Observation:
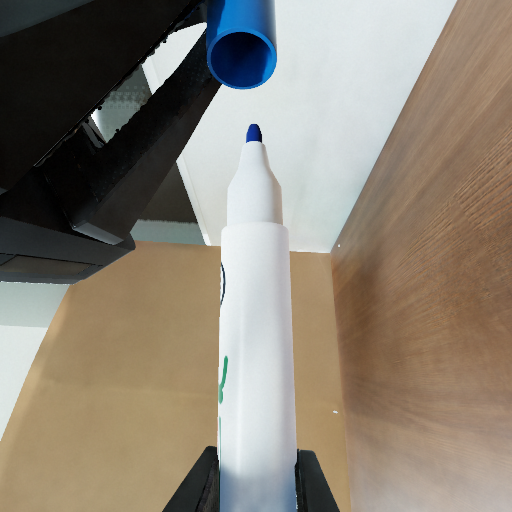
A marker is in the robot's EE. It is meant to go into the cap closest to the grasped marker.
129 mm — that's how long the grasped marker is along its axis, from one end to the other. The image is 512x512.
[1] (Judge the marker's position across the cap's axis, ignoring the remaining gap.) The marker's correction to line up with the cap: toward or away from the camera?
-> Toward

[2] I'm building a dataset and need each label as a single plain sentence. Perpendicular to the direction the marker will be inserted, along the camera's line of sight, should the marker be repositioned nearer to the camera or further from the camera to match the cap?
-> It should be repositioned nearer to the camera.

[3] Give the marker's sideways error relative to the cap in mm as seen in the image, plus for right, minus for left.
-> +3 mm

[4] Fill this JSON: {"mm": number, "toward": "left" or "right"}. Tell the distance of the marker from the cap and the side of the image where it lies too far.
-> {"mm": 3, "toward": "right"}
